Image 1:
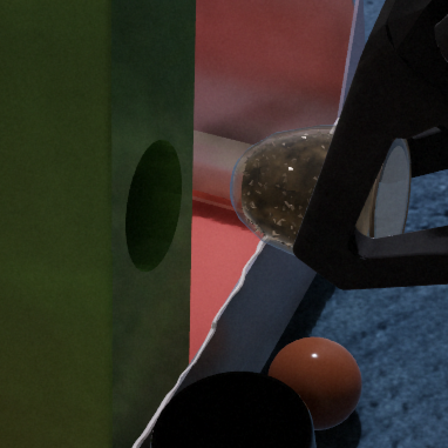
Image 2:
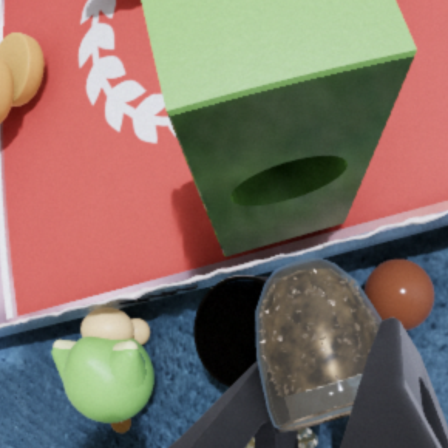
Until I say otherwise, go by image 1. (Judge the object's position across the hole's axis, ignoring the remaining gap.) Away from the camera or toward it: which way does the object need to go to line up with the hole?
away
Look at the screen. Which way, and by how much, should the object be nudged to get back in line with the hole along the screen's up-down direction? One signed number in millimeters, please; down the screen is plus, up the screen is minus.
+7.8 mm
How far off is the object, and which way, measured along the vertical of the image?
7.8 mm toward the top
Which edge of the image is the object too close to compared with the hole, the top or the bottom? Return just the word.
top
